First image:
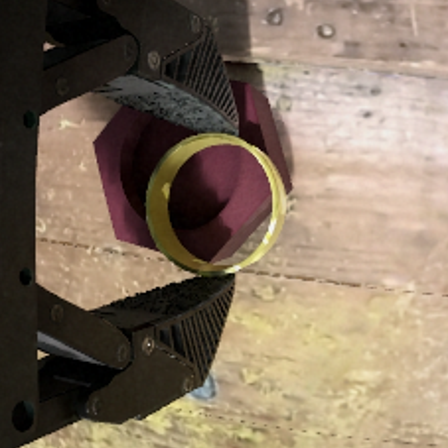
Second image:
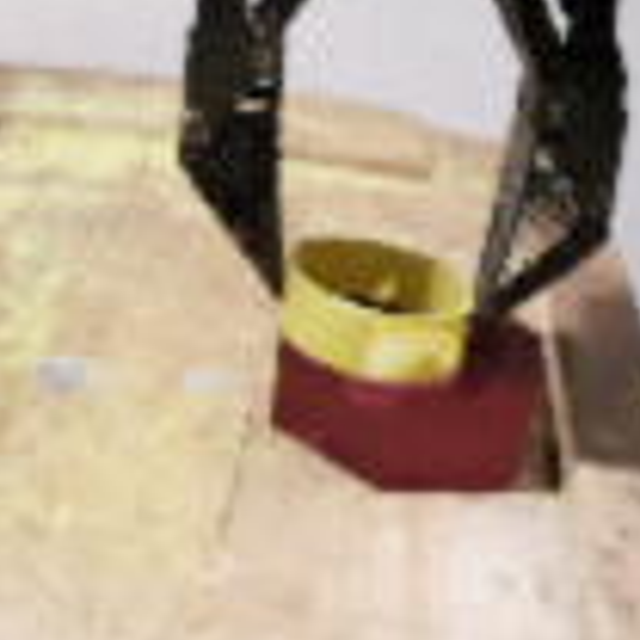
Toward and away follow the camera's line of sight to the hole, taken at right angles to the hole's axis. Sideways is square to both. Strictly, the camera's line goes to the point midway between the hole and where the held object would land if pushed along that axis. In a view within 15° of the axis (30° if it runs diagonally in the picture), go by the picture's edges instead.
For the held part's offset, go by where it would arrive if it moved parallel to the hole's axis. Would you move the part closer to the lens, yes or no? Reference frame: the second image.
No
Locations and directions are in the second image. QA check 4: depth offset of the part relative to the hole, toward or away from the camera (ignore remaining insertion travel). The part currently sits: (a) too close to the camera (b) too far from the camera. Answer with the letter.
a
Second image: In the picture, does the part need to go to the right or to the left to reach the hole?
It needs to go to the right.
